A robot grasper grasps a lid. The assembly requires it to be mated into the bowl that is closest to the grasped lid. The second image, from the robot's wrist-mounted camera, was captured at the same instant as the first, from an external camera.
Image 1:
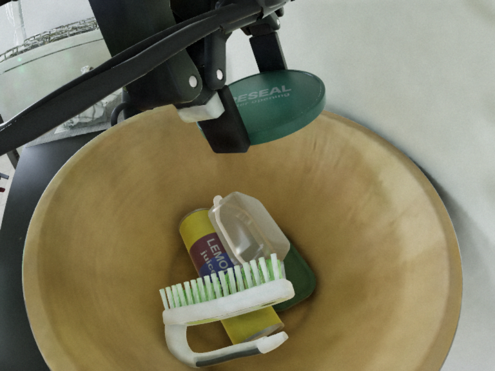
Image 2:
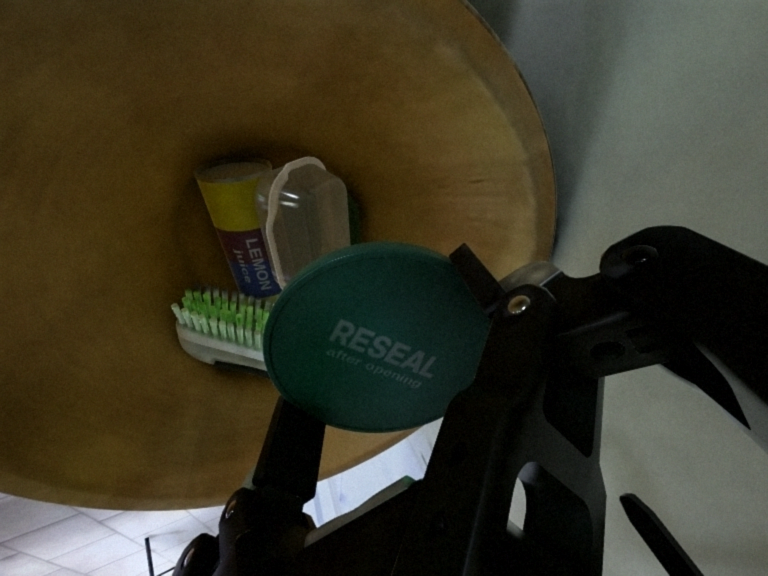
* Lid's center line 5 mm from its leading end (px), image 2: (383, 354)
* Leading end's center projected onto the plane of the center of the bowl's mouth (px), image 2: (349, 285)
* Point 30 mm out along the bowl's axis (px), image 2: (332, 385)
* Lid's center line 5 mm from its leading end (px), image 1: (258, 99)
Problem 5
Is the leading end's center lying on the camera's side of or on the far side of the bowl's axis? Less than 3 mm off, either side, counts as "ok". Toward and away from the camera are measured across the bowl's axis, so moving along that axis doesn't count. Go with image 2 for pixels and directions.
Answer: Camera's side
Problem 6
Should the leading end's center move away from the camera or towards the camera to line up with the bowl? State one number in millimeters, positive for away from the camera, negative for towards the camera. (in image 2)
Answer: 27.0
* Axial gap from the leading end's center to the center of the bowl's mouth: 43.1 mm
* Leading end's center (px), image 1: (261, 105)
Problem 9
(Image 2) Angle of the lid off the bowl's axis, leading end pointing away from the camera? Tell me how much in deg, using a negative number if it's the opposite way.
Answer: 12
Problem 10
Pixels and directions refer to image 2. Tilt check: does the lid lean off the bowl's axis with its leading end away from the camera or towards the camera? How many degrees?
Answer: 12° away
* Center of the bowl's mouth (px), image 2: (317, 341)
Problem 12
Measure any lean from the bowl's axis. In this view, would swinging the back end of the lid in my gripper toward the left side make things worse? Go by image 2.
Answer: Yes
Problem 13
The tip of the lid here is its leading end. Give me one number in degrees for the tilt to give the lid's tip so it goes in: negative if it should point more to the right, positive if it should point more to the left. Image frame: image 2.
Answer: +17°
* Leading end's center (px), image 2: (382, 346)
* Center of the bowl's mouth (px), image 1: (252, 190)
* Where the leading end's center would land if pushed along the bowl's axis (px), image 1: (255, 156)
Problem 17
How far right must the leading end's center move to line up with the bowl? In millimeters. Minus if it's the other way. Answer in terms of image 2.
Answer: -25.7
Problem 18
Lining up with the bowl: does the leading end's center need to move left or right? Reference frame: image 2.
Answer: Left
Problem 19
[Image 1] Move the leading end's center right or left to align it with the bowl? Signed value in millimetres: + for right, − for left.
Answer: -0.4
